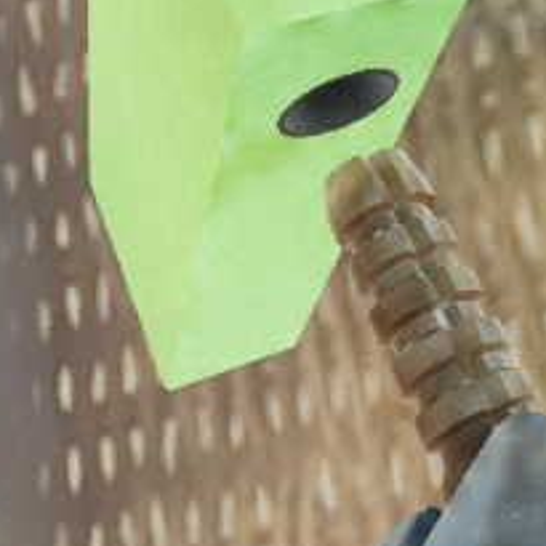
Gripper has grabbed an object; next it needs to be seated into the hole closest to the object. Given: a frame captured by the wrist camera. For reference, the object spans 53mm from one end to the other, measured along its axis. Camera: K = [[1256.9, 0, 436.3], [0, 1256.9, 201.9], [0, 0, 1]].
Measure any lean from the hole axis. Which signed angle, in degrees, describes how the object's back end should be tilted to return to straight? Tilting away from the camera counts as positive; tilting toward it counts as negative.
+6°
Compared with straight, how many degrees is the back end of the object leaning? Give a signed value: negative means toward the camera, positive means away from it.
-6°
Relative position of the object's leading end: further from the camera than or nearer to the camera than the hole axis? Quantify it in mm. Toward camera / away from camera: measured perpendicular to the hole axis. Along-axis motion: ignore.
Nearer, 3 mm
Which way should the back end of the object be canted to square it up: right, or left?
It should be canted left.
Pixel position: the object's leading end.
(361, 169)
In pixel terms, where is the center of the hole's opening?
(339, 104)
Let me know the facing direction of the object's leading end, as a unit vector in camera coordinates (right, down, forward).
[-0.41, -0.83, 0.37]
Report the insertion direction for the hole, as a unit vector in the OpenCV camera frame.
[-0.40, -0.88, 0.28]
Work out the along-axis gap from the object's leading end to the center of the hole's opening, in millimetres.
7 mm
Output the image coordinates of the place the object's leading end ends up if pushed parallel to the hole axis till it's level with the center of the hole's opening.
(328, 94)
